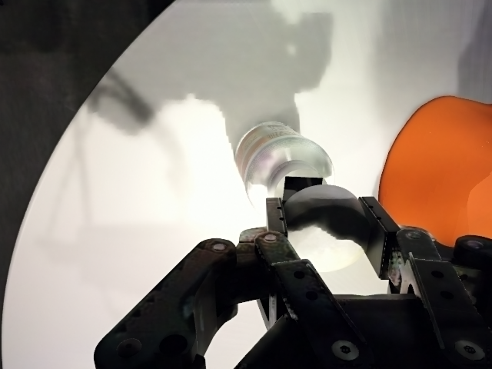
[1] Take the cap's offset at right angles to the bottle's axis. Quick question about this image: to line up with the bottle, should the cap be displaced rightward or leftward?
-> It should be displaced leftward.
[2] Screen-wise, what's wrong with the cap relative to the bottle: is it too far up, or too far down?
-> It's too far down on the screen.
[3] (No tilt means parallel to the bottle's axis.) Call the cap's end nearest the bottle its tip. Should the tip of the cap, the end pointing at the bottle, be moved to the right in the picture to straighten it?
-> No
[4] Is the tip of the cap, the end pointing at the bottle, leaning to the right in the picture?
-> Yes
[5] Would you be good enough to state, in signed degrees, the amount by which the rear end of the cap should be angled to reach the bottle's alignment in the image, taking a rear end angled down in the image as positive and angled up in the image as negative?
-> -15°
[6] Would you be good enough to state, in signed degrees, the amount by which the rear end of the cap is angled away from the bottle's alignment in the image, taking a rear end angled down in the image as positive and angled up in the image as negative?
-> +15°
